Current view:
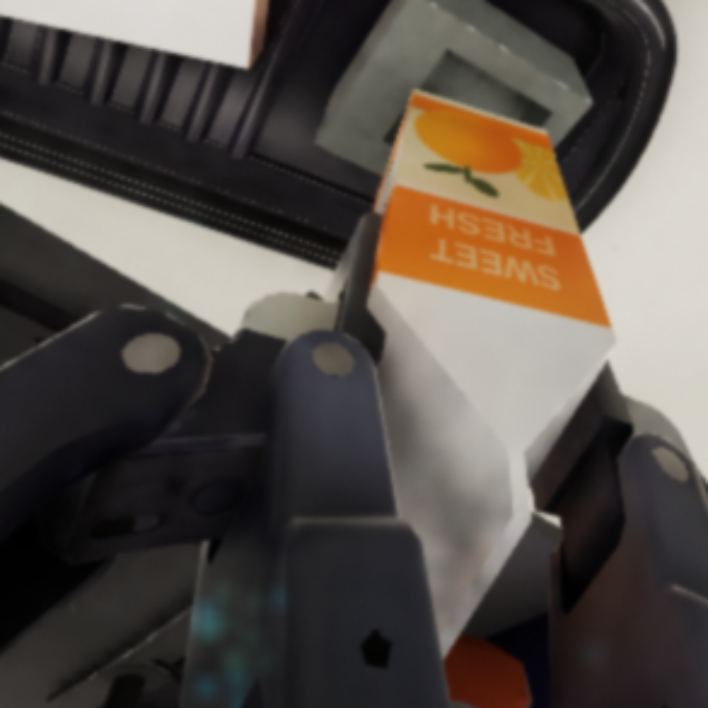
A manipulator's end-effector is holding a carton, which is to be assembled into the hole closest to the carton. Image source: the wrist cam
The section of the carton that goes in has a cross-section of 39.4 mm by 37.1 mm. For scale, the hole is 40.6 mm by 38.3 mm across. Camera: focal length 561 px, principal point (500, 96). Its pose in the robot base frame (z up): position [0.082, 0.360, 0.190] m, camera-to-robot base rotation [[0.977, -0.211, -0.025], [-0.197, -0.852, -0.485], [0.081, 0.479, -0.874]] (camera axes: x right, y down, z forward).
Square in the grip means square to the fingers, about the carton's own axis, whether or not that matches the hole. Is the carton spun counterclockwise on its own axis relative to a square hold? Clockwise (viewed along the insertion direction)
Yes
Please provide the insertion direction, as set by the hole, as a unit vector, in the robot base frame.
[0.00, 0.00, -1.00]
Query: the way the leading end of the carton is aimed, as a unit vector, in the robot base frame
[0.00, -0.09, -1.00]
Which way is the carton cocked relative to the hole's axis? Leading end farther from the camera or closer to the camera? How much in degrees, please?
Farther, 5.4 deg
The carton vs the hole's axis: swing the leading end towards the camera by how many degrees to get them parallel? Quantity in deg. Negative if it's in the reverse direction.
5.4
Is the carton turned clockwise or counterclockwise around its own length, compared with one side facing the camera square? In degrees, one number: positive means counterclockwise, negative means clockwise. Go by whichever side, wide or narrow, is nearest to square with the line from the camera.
-19.4
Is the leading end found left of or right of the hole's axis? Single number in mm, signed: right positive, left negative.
-2.8
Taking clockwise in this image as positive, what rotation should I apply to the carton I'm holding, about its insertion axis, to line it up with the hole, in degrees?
+14.2°
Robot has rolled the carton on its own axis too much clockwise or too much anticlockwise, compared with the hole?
anticlockwise
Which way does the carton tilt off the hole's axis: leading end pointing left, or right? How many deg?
Right, 0.8 deg
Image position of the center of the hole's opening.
(467, 126)
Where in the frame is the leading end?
(460, 165)
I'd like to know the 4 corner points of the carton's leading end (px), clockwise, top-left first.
(413, 88), (547, 130), (500, 232), (375, 198)
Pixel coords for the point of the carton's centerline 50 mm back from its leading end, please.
(460, 288)
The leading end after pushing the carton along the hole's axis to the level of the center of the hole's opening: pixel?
(458, 127)
